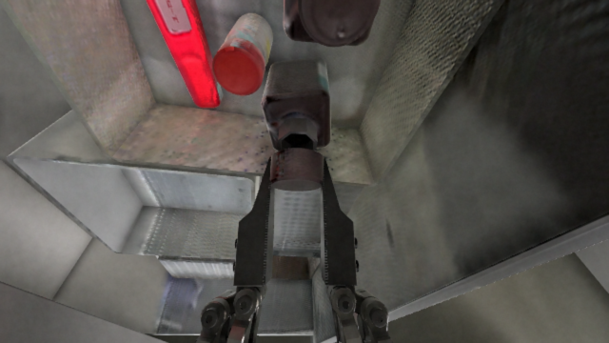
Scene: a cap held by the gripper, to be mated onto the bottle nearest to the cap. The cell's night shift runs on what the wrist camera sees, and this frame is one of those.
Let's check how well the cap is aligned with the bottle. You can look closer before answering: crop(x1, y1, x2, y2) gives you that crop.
crop(240, 100, 340, 200)
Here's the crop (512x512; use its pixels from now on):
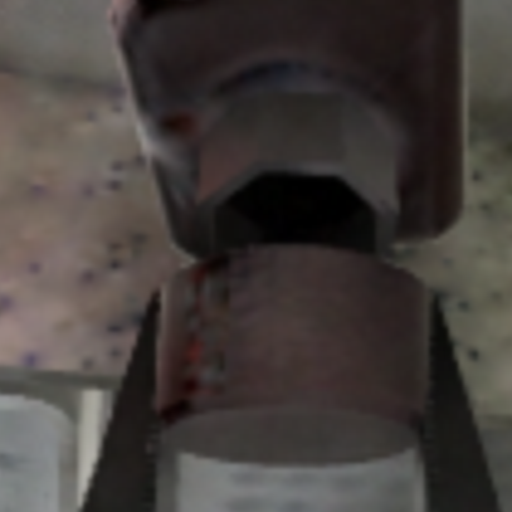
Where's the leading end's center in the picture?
[297, 295]
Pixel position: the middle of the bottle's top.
[295, 240]
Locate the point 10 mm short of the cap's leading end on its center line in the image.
[295, 389]
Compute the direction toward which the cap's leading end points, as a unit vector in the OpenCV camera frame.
[0.01, -0.96, 0.29]
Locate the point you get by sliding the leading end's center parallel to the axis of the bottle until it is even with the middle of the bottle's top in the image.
[297, 240]
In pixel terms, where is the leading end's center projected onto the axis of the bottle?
[295, 294]
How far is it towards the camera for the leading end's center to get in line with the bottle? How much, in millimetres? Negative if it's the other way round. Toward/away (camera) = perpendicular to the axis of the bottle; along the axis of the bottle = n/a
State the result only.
0.1
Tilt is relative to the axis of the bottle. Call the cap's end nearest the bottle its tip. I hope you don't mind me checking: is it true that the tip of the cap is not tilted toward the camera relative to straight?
No
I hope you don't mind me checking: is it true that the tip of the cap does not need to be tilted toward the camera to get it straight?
Yes
